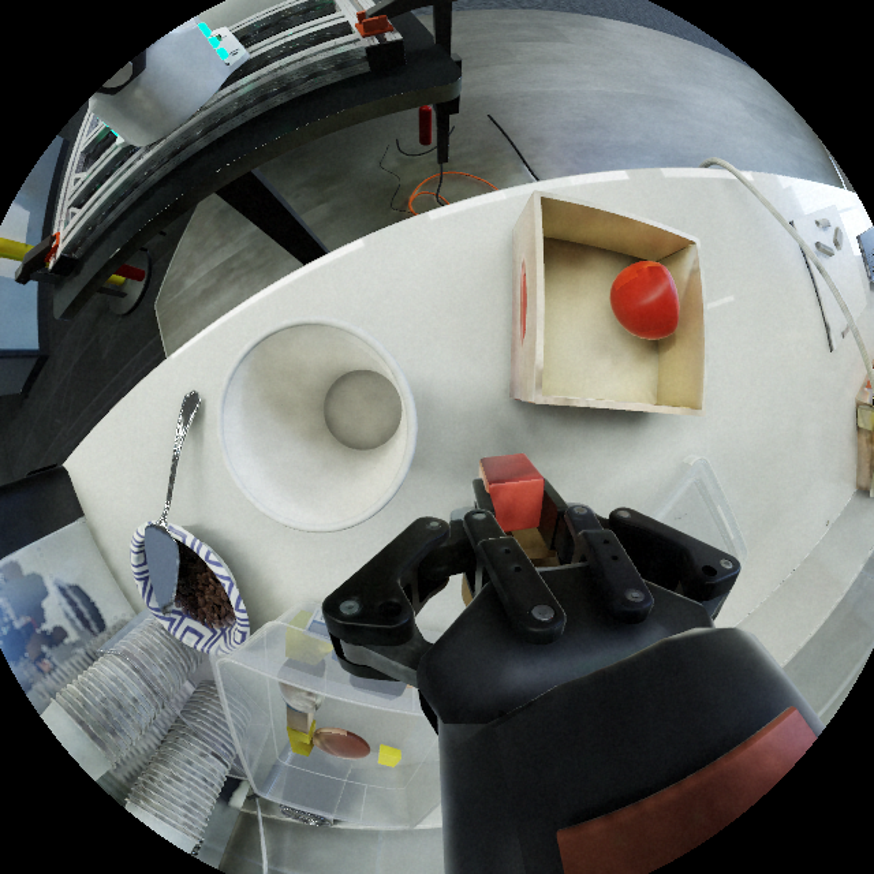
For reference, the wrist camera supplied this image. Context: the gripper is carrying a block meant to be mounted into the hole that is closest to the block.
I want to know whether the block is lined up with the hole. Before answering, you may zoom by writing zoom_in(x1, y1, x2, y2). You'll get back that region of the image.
zoom_in(410, 400, 640, 630)
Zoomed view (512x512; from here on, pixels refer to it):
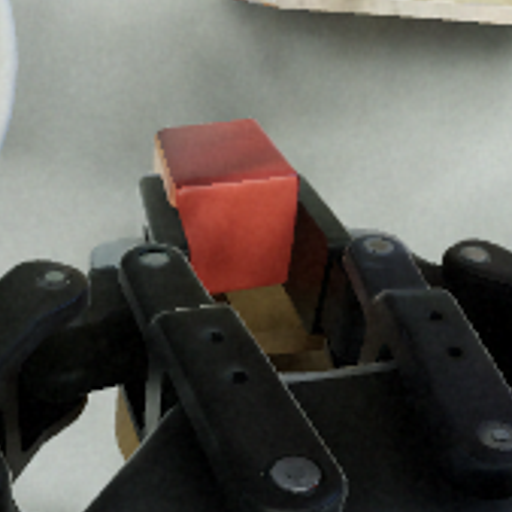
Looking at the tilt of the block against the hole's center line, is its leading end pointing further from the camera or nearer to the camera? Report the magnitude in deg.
further, 8 degrees
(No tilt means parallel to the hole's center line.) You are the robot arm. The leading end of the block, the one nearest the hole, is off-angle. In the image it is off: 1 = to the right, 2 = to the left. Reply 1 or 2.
1
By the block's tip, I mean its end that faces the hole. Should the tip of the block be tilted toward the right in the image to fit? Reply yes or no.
no
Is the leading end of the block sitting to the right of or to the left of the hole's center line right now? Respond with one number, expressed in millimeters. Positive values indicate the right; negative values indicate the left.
-21
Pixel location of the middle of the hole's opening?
(298, 308)
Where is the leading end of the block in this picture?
(218, 256)
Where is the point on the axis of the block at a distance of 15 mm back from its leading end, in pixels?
(220, 199)
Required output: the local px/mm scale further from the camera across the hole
1.8
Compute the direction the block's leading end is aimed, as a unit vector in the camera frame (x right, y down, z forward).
[0.06, 0.96, 0.27]
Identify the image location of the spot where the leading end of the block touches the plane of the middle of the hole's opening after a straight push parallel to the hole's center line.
(214, 299)
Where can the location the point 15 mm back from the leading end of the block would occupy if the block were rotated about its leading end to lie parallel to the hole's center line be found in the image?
(224, 196)
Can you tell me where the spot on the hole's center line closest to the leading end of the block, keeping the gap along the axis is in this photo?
(304, 264)
